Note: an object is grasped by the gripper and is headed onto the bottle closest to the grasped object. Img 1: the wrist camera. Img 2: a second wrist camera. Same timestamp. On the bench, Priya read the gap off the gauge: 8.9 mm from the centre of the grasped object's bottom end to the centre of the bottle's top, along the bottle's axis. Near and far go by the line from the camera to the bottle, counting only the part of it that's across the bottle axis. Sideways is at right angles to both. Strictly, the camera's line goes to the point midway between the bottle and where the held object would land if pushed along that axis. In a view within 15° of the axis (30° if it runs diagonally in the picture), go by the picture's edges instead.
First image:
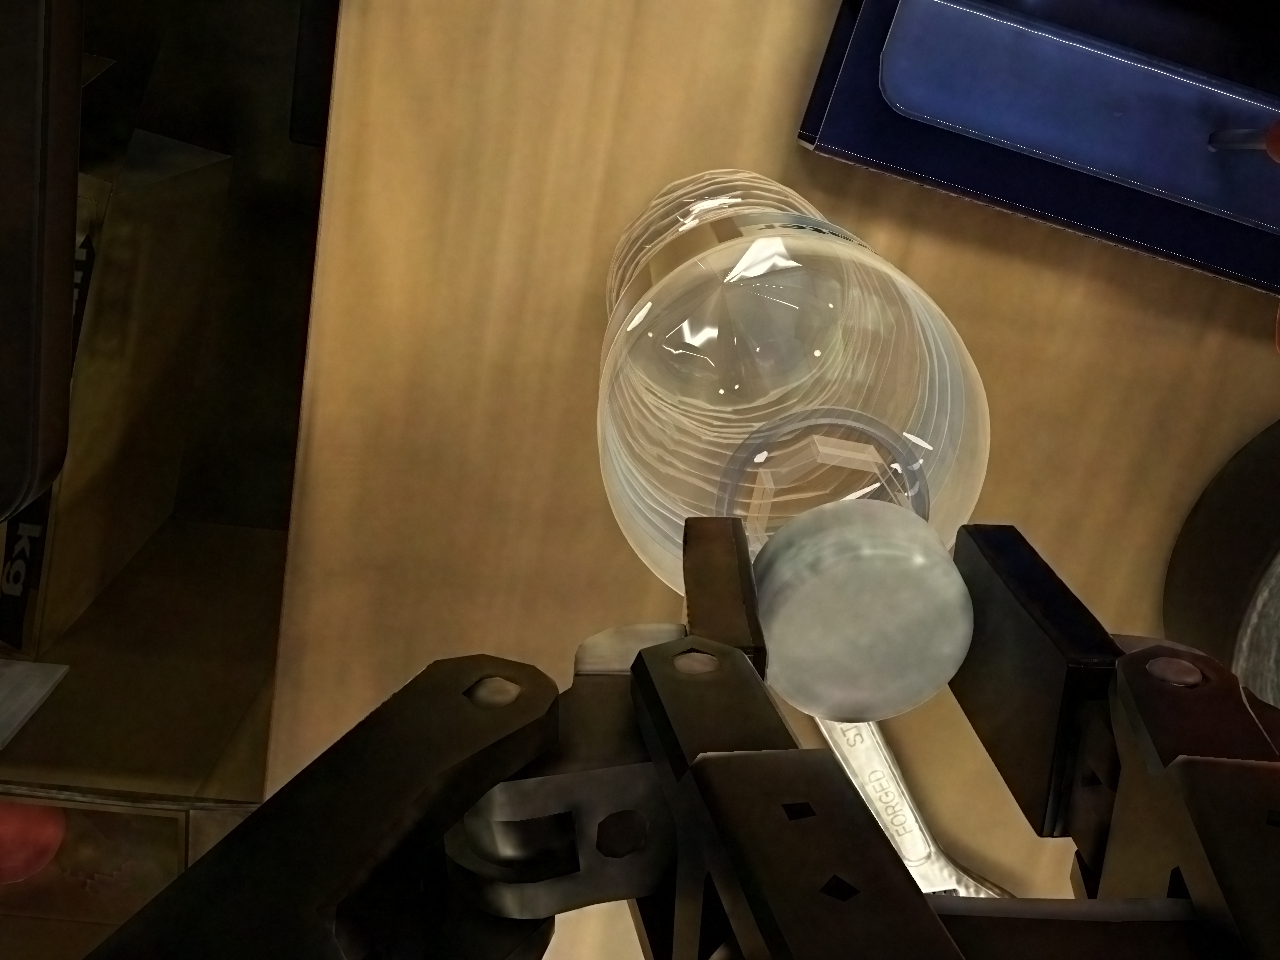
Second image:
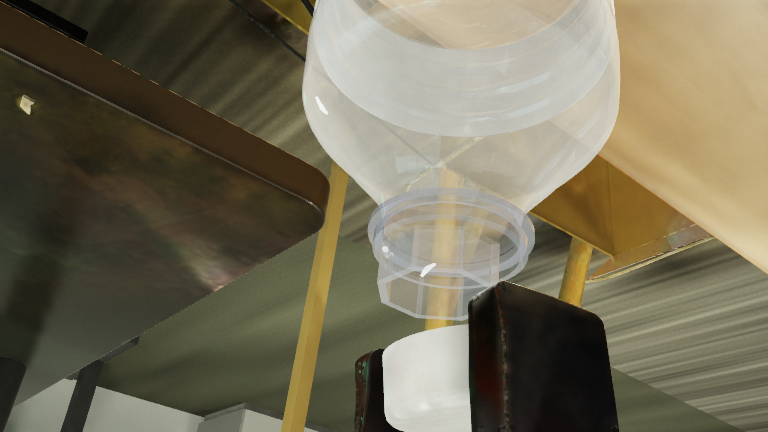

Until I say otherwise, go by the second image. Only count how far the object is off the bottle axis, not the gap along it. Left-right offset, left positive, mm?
-4.5 mm

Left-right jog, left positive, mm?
4.5 mm

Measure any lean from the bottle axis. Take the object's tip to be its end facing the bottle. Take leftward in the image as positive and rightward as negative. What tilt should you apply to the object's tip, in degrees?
-10°

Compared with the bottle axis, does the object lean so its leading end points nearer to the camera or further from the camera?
nearer

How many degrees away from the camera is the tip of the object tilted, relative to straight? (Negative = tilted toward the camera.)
-4°

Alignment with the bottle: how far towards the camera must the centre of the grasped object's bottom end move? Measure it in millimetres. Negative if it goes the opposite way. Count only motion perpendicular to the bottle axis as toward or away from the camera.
1.6
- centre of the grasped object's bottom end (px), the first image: x=848, y=590
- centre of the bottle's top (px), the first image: x=832, y=530
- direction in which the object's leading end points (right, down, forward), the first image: [-0.03, -0.49, 0.87]
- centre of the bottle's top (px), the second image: x=438, y=295
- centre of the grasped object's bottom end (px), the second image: x=461, y=350
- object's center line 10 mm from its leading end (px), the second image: x=469, y=410
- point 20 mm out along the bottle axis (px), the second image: x=430, y=410
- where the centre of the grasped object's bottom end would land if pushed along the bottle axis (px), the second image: x=463, y=301
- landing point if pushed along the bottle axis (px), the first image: x=838, y=563

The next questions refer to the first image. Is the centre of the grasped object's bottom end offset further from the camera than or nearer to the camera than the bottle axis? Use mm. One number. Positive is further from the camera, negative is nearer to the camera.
4.7

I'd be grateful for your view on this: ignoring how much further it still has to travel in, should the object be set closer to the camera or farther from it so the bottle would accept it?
closer
